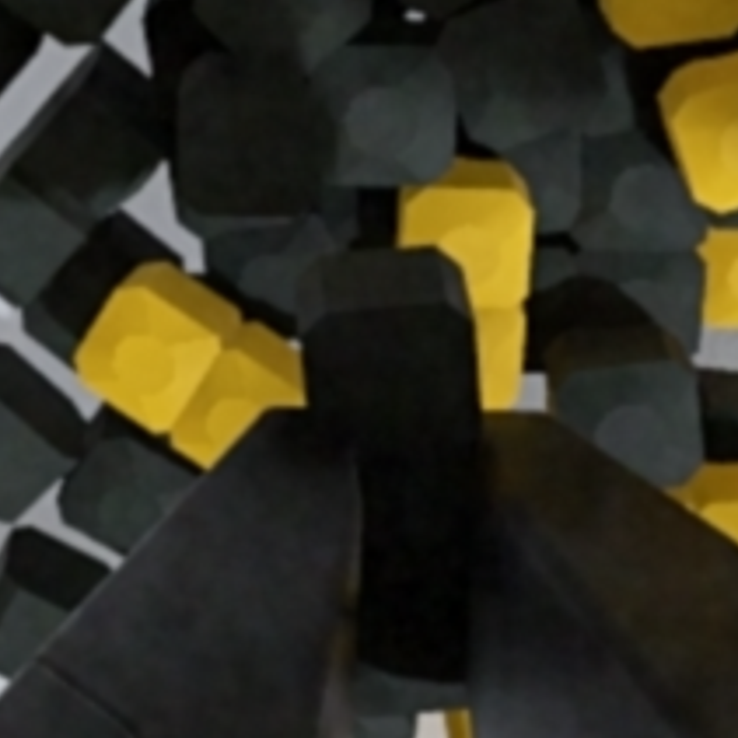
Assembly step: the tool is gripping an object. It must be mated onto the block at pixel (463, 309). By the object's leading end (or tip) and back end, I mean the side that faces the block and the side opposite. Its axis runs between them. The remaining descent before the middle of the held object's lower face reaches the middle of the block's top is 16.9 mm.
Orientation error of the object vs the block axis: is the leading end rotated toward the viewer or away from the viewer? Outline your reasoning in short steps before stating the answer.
Leading end at (393, 450)
10 mm back along its center line: (409, 558)
If it were straight, that would be at (403, 546)
The difference has a component of 12.8 px away from the viewer
At about 18.83 px/mm, that's 12.8 / 18.83 = 0.7 mm
Its back end leans asin(0.7 / 10) = 4° that way, so its leading end points toward the viewer
So: toward
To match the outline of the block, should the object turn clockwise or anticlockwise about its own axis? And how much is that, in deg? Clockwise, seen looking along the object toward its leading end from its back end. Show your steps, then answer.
Across its leading end, its midline runs from (312, 457) to (475, 443)
Matched to the block, that would run from (311, 448) to (475, 452)
So it's rolled about 8° anticlockwise
So: clockwise, 8°
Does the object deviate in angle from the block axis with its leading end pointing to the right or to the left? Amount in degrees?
left, 1°
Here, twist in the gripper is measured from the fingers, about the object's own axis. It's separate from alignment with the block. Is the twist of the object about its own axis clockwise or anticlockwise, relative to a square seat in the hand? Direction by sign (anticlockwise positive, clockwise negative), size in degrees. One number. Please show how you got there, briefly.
Across its leading end, its midline runs from (312, 457) to (475, 443)
Square in the fingers, that would run from (311, 449) to (475, 451)
So it's rolled about 7° anticlockwise
So: 7
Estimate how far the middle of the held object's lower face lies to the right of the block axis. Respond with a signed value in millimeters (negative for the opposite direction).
-5.0
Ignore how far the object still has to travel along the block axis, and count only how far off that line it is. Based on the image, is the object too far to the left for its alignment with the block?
Yes
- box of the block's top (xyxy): [396, 193, 534, 423]
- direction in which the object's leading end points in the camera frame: [0.02, -0.35, 0.94]
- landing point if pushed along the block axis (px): (380, 320)
